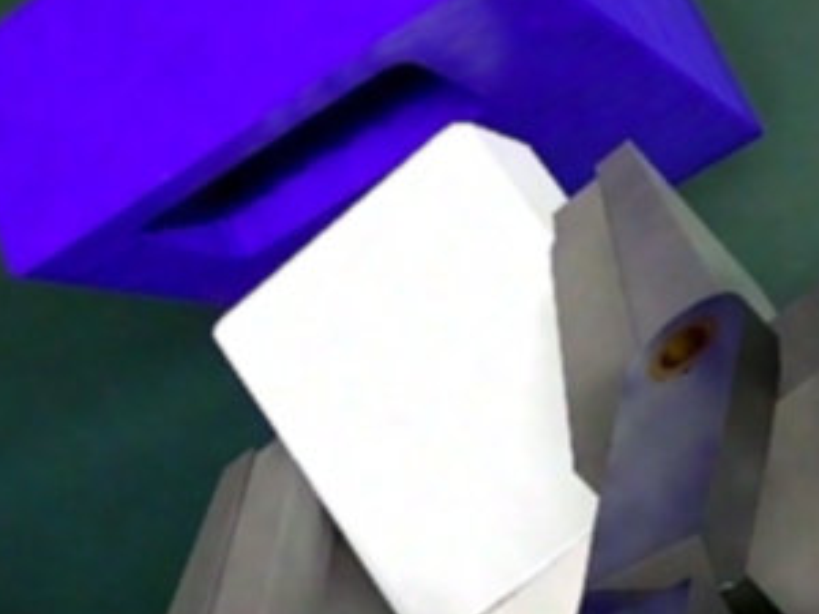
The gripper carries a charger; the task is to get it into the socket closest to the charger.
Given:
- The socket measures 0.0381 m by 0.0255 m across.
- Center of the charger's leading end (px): (371, 234)
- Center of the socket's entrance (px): (316, 168)
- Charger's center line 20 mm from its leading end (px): (471, 376)
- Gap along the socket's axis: 9.2 mm
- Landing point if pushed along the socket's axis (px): (340, 165)

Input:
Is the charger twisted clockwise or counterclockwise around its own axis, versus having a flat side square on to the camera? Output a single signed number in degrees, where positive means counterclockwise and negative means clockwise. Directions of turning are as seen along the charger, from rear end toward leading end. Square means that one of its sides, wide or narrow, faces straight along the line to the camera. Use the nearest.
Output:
+17

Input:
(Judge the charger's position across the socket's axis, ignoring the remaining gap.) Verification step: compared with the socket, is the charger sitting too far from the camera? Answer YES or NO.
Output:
YES

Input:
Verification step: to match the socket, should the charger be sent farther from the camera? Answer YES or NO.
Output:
NO

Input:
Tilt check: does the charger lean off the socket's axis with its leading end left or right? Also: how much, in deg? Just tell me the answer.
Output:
Left, 10°

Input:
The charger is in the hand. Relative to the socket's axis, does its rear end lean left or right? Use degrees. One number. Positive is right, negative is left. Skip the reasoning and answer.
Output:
+10

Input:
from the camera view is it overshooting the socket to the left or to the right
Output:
to the right
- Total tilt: 10°
